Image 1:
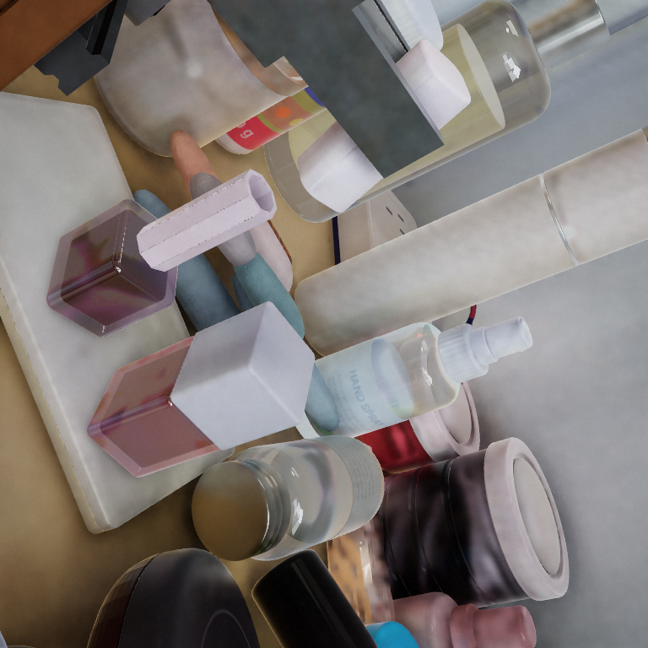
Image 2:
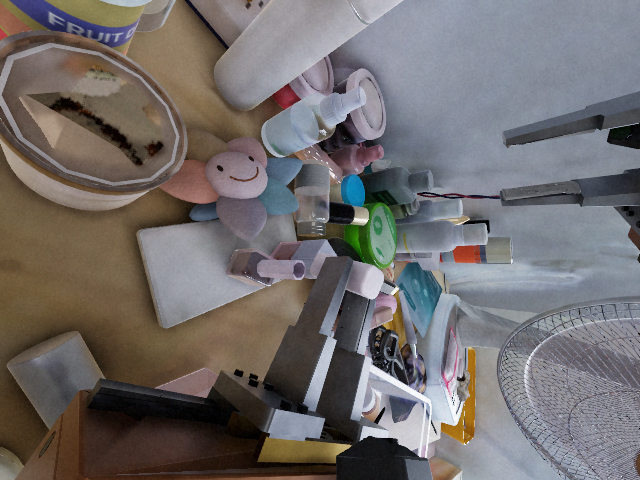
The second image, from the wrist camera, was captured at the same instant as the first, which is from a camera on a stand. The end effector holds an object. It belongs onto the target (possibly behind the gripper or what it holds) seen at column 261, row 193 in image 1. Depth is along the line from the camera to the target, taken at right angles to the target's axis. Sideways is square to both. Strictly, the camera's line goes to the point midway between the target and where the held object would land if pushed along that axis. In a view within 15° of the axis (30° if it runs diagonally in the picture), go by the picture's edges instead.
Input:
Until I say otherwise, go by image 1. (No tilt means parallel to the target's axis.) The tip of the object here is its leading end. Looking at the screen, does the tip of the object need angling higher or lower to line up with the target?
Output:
Higher
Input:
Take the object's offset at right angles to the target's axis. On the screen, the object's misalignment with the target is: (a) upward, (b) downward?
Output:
(b) downward
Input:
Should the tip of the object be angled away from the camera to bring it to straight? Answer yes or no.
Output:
no
